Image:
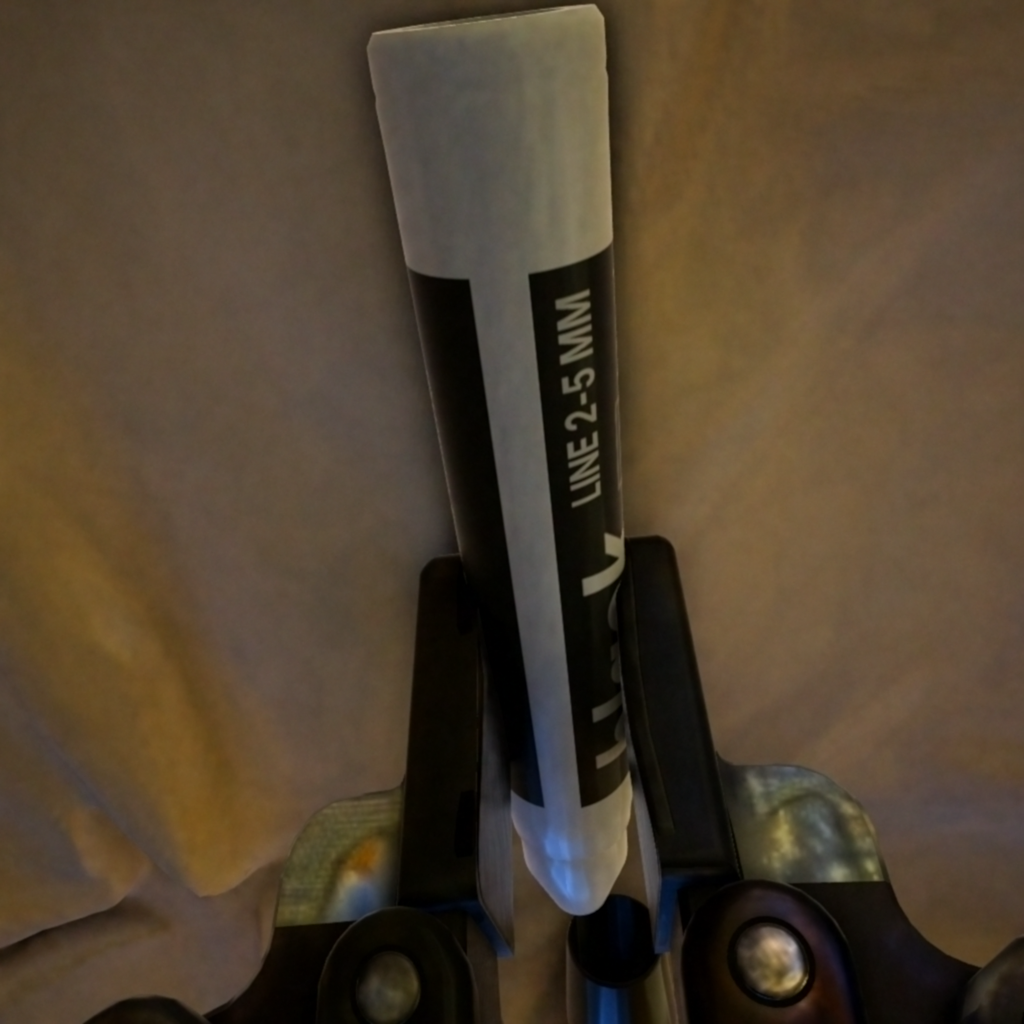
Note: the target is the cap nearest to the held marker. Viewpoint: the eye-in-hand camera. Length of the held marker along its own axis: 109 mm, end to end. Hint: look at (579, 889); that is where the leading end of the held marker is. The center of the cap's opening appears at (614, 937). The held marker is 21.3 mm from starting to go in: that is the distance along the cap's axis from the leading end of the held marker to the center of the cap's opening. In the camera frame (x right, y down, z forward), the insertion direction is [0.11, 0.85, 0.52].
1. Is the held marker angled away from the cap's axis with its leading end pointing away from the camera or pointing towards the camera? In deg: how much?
away, 1°
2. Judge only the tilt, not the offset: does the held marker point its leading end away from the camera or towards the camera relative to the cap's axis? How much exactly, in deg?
away, 1°
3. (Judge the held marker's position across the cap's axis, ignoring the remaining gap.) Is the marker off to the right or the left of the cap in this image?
The left
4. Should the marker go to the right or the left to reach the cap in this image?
The right
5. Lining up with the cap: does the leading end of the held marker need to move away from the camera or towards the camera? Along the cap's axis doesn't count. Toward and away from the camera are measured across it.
away
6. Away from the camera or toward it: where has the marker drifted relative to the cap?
Toward it
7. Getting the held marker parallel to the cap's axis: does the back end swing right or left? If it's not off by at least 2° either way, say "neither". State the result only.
neither
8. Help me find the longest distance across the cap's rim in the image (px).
90 px
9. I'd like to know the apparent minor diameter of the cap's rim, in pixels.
85 px
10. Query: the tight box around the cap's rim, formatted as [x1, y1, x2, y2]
[570, 895, 660, 982]
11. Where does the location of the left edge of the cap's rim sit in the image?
(570, 940)
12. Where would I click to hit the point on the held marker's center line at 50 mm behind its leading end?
(550, 624)
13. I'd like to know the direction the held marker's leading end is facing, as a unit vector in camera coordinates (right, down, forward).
[0.11, 0.84, 0.53]
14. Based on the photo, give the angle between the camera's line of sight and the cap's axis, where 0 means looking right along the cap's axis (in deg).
31°
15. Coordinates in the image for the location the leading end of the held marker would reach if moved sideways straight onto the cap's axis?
(607, 855)
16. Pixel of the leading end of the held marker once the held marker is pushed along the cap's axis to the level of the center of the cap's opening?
(589, 970)
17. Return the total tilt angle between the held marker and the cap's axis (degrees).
1°
